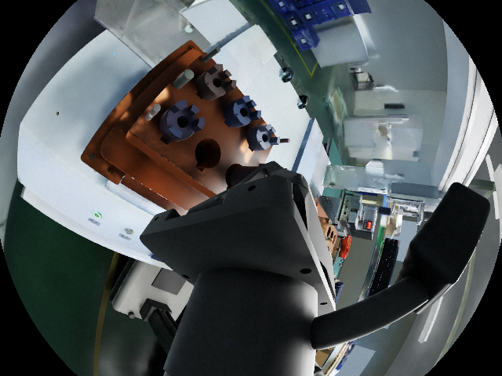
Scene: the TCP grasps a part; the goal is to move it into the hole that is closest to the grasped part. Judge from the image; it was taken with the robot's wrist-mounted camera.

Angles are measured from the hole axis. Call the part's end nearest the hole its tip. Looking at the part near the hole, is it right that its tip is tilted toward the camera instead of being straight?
No
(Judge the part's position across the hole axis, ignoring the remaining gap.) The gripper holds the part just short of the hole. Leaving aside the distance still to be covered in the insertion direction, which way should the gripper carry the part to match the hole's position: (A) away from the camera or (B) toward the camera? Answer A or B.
B
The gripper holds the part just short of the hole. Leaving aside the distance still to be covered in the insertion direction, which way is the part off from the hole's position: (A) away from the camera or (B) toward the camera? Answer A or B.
A
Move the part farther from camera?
No
